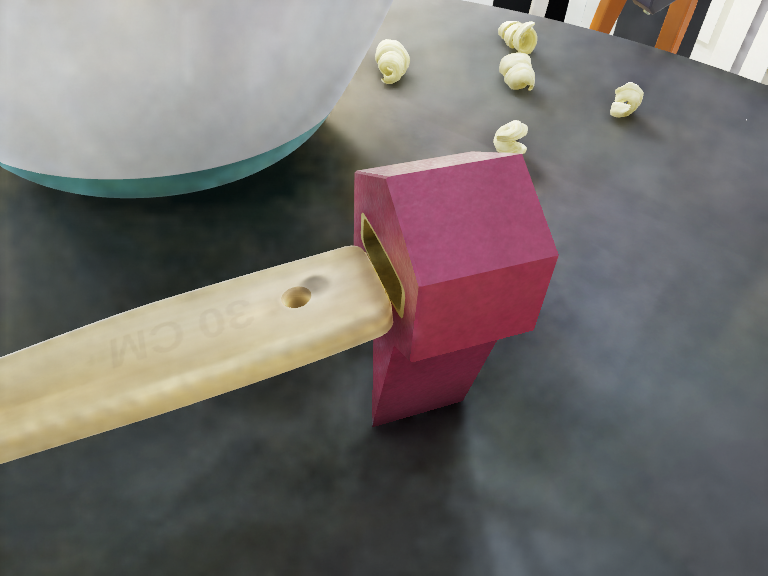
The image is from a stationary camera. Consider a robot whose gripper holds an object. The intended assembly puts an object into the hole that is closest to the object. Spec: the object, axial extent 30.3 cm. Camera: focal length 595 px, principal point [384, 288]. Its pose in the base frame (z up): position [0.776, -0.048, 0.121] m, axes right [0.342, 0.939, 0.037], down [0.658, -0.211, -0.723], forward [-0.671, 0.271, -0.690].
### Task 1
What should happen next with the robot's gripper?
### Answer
Tilt the object's back end 5 deg toward the top of the picture and 4 deg to the near side, pivoting on its leading end. Shift the object 5 mm toward the top of the picture and 1 mm to the far side. Then push it straight in.
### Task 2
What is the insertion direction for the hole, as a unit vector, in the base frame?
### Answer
[0.00, 1.00, 0.00]
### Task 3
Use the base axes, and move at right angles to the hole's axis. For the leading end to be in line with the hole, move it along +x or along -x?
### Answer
-x
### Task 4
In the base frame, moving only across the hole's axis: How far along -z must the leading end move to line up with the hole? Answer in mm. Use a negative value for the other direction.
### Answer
-2
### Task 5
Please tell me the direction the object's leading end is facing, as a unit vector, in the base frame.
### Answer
[-0.01, 0.99, 0.11]
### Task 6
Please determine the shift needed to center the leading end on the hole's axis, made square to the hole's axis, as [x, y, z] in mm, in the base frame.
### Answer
[-4.1, 0.0, 2.4]
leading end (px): [379, 284]
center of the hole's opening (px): [381, 263]
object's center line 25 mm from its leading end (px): [275, 317]
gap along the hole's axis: 2 mm
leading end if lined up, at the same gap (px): [373, 265]
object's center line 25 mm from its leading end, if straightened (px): [273, 307]
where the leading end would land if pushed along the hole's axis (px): [386, 282]
